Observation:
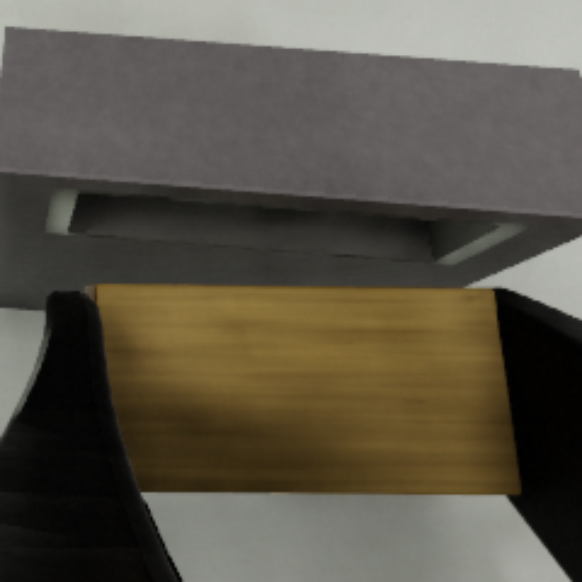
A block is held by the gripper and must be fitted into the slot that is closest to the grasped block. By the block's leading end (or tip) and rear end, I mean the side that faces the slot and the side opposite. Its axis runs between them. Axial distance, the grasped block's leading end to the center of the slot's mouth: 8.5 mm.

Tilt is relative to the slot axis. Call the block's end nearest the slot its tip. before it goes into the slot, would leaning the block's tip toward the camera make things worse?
yes

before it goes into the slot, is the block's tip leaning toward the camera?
yes

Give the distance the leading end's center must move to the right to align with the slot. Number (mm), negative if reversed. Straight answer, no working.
-0.6

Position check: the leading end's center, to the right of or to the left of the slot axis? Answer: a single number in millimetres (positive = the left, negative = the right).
-0.6

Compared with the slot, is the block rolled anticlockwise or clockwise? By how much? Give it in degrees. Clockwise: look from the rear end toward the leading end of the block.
0°
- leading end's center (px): (277, 286)
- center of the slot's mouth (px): (268, 229)
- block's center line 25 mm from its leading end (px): (289, 462)
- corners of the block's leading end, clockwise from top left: (83, 284), (94, 283), (496, 287), (436, 288)
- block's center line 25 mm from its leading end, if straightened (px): (293, 465)
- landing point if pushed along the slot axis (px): (272, 233)
